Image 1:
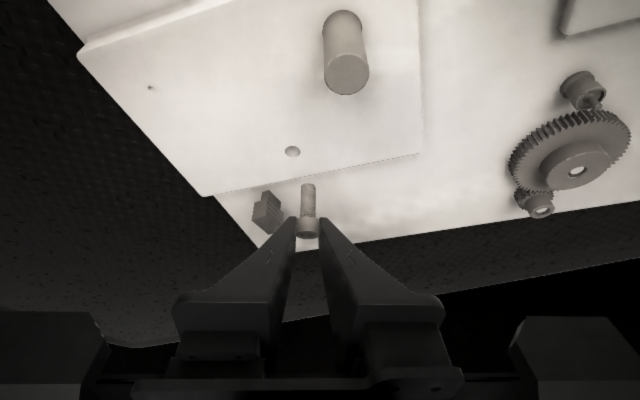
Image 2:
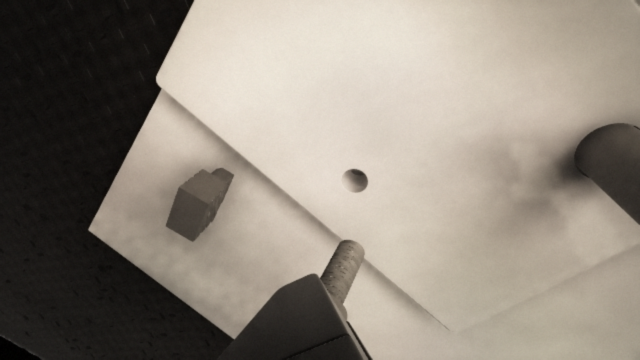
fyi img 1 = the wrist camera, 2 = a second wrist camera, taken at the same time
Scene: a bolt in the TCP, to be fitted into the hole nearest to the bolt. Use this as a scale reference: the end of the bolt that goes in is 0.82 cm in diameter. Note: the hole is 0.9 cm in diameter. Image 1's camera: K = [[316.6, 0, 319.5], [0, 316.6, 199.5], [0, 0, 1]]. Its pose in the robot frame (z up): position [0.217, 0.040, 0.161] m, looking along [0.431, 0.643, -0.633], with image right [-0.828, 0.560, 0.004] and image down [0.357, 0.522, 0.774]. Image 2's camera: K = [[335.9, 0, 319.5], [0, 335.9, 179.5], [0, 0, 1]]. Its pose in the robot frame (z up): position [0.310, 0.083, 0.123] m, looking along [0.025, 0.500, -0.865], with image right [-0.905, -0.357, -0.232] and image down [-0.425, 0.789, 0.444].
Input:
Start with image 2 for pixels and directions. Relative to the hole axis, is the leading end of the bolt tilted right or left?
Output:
Right
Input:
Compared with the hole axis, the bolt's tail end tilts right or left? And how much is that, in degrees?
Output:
Left, 9.5°
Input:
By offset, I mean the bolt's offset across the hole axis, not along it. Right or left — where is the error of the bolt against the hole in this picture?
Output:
Right
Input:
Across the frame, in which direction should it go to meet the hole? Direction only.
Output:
left
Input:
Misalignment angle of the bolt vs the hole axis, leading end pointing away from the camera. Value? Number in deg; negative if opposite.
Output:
-9.2
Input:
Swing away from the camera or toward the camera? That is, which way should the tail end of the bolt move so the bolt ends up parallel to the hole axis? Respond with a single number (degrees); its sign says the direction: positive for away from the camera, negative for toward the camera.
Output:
-9.2
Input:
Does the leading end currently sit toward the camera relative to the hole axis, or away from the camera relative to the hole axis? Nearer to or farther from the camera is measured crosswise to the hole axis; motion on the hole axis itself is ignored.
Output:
Away
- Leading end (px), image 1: (308, 186)
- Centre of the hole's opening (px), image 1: (292, 152)
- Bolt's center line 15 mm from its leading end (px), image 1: (307, 211)
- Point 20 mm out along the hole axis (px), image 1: (290, 176)
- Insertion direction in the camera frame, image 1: [0.00, -0.77, 0.63]
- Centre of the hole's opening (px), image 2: (354, 181)
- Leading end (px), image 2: (351, 250)
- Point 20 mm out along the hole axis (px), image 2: (344, 211)
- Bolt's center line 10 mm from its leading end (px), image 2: (339, 275)
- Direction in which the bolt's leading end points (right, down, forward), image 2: [0.41, -0.52, 0.75]
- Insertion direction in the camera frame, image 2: [0.23, -0.44, 0.87]
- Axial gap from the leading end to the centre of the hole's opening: 25 mm
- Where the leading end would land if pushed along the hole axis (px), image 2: (362, 206)
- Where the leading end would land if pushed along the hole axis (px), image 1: (309, 155)
